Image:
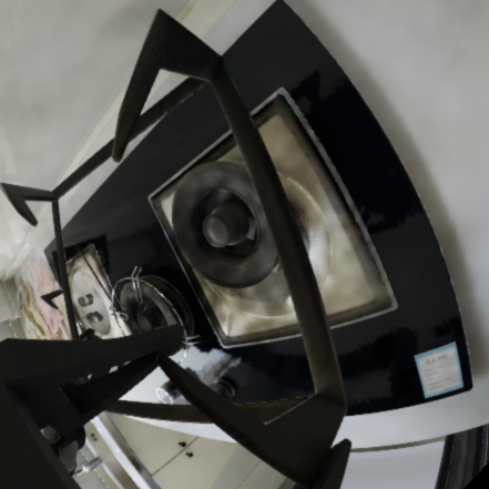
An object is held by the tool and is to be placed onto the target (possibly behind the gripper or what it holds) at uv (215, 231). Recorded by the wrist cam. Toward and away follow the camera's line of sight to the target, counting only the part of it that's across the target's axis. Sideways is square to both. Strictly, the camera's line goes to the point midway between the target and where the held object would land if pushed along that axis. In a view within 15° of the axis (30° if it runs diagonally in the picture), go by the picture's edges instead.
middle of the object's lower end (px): [142, 272]
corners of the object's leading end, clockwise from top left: [51, 192], [220, 53], [349, 411], [88, 407]
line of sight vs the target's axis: 40 degrees
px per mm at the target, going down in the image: 1.1
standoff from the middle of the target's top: 95.2 mm
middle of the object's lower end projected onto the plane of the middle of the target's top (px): [221, 232]
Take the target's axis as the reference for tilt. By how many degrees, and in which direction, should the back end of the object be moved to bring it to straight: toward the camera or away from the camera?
12°, away from the camera
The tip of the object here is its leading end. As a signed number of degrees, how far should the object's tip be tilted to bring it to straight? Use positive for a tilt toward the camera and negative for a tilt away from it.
+12°
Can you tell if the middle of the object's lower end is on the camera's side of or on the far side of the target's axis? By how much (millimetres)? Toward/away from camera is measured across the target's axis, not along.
camera's side, 5.8 mm
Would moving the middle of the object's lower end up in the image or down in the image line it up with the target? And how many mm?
up, 2.9 mm
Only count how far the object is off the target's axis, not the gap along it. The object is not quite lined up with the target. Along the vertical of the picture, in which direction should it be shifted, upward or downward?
Upward
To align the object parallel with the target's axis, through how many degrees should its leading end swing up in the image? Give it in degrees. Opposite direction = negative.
15
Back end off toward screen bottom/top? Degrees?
Toward screen top, 15°
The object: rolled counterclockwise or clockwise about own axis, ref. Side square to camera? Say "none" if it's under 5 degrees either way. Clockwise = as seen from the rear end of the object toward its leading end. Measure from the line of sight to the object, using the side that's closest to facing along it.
counterclockwise
